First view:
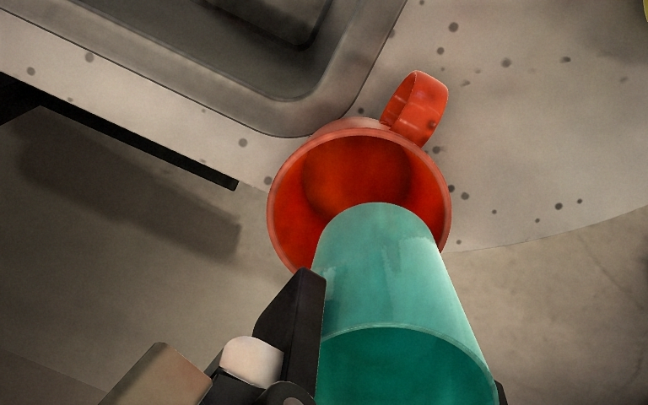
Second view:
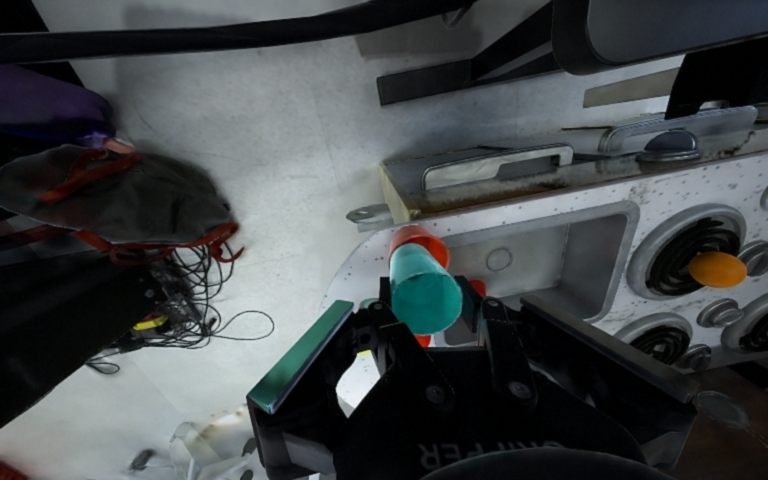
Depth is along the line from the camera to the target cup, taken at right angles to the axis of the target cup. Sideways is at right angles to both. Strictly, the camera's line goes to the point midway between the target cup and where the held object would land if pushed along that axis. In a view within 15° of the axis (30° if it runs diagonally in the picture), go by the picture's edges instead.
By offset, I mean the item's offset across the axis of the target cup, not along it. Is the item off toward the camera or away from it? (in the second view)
toward

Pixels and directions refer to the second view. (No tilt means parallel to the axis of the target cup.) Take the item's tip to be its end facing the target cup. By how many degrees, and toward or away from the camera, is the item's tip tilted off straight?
5 degrees, away from the camera.

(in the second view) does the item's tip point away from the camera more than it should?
yes

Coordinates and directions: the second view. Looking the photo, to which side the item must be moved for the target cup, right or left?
Right

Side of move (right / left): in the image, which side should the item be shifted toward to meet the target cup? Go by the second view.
Right
